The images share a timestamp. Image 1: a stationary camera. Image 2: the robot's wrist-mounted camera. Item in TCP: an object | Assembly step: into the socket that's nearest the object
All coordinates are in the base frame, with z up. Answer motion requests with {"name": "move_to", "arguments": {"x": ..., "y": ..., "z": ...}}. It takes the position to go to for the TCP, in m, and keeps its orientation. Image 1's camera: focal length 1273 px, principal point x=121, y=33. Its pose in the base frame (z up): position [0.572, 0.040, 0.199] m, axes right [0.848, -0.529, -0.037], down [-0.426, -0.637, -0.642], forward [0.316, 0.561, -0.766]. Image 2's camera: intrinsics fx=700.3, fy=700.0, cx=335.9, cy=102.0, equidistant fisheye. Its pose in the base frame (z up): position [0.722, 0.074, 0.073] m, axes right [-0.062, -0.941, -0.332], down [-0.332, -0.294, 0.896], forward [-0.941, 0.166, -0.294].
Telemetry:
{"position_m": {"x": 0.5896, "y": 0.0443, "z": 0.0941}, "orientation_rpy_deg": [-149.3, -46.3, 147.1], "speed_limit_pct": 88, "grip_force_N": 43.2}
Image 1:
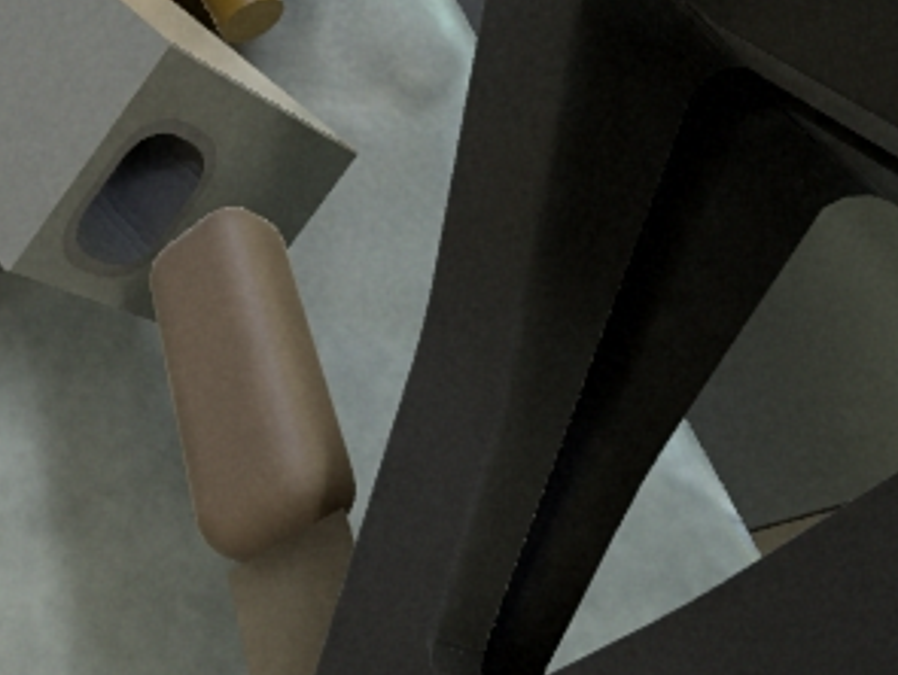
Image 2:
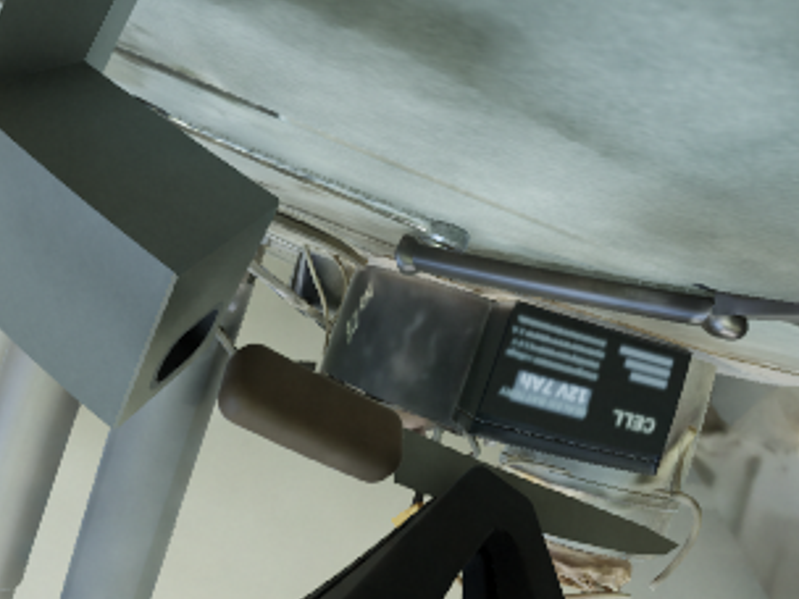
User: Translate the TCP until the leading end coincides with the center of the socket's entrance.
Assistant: {"name": "move_to", "arguments": {"x": 0.5865, "y": 0.0526, "z": 0.0927}}
